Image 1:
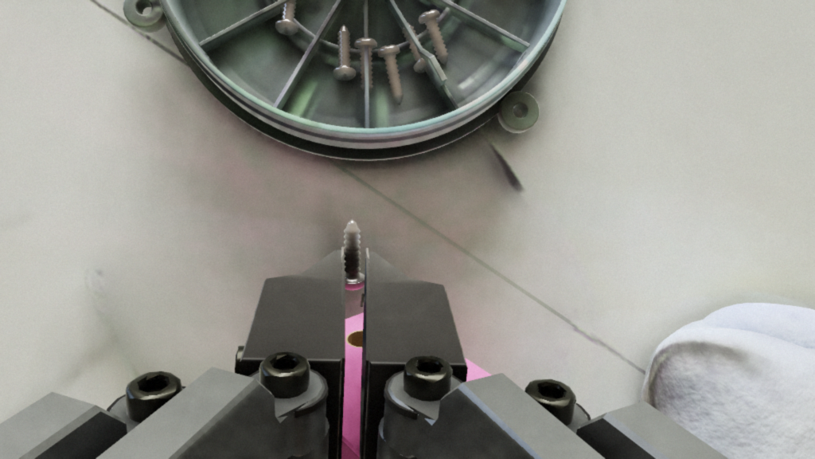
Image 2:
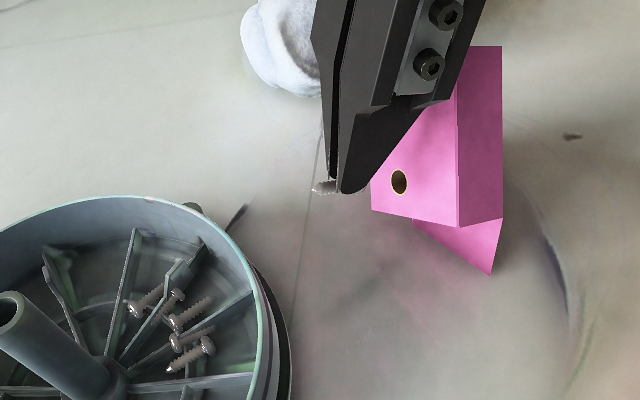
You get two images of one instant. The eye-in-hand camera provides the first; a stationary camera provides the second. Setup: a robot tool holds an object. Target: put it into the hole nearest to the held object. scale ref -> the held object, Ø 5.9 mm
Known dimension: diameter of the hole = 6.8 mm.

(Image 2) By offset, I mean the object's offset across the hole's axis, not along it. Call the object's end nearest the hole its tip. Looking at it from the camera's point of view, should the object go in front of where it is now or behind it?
behind
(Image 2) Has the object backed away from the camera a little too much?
No
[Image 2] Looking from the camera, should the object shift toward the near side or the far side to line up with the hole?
Far side
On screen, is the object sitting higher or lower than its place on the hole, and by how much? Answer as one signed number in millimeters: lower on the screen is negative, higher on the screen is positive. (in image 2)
+1 mm
